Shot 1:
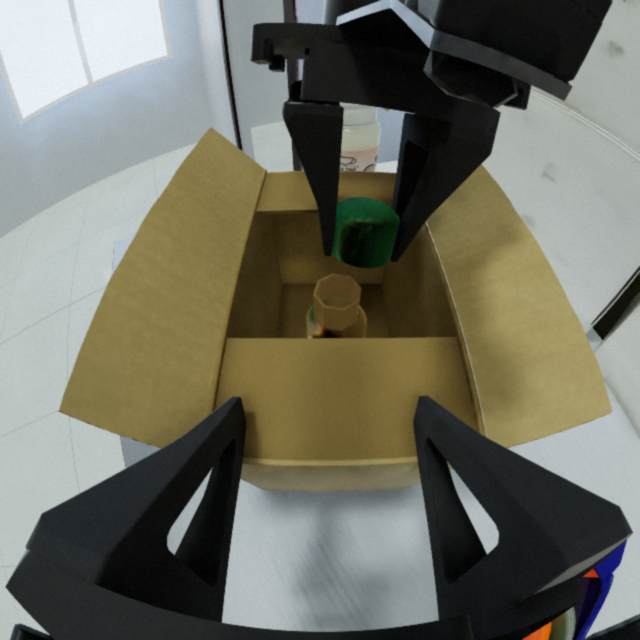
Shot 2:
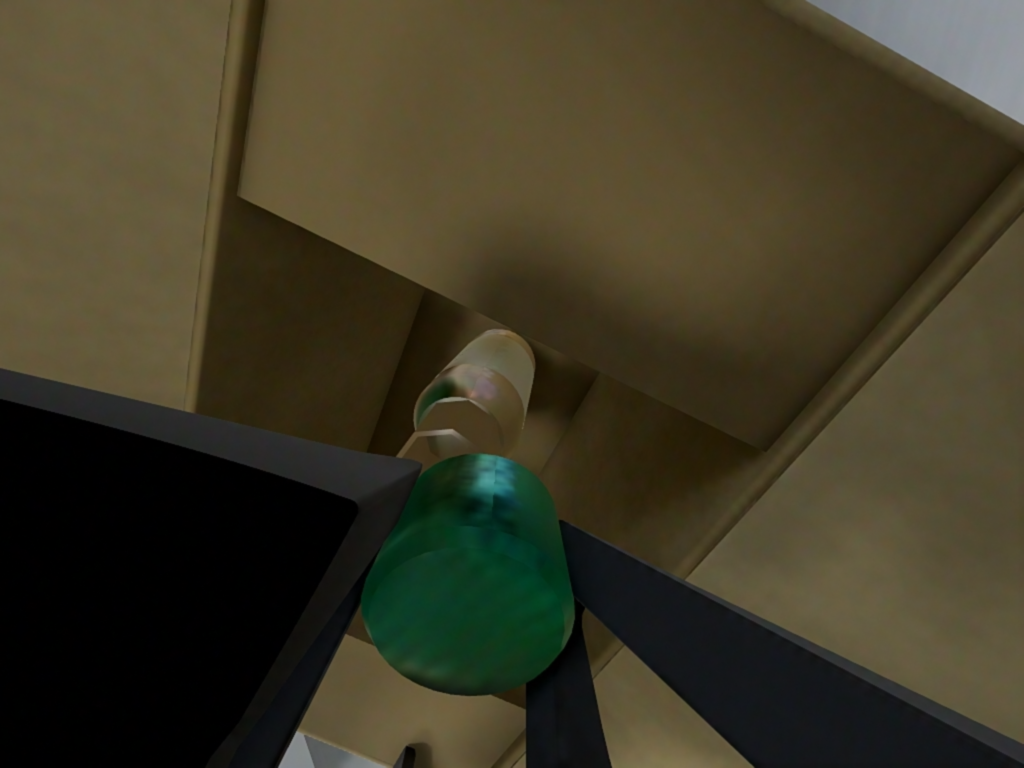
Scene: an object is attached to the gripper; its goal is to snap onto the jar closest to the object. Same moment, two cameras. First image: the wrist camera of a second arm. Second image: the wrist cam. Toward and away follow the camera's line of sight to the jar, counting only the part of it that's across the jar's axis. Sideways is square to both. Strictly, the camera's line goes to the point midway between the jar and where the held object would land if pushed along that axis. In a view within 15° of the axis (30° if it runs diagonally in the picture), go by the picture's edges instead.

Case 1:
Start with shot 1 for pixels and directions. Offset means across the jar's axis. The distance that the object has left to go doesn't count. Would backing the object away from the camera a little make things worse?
Yes
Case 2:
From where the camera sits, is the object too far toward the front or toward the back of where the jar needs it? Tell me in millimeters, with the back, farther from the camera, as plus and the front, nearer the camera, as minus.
+10.7 mm
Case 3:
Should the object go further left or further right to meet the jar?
left
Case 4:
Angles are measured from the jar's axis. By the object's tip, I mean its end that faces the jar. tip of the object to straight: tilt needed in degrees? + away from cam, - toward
+7°
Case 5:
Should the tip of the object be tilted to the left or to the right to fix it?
The tip should be tilted to the right.
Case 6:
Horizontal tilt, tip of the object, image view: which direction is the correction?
Right
